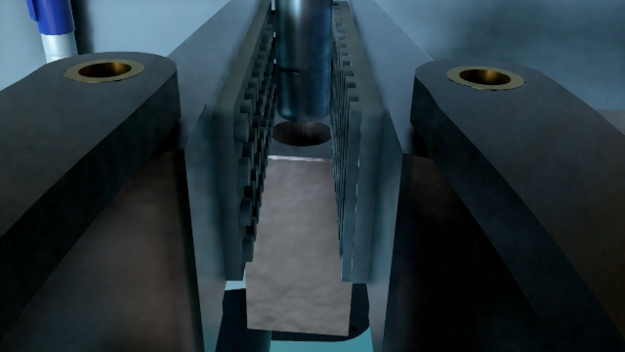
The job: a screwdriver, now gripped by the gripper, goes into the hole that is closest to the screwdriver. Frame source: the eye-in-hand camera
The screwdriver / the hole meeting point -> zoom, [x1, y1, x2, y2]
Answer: [230, 0, 420, 190]
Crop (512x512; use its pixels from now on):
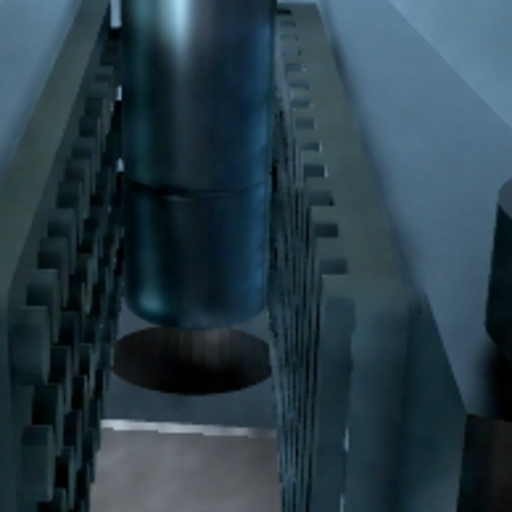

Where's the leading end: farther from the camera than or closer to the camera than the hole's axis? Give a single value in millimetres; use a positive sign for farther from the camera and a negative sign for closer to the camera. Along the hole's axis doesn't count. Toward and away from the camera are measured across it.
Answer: -3

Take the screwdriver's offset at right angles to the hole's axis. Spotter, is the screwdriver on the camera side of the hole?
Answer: Yes

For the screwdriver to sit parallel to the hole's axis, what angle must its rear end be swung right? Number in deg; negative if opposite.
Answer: 1
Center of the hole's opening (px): [192, 357]
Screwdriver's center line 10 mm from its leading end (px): [196, 175]
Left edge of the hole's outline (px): [105, 355]
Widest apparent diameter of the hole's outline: 172 px
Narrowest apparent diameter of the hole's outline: 71 px
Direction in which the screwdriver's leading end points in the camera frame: [-0.02, 0.87, 0.49]
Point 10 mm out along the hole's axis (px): [194, 238]
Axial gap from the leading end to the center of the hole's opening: 6 mm
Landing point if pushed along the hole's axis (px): [193, 374]
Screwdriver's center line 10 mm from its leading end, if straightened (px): [198, 175]
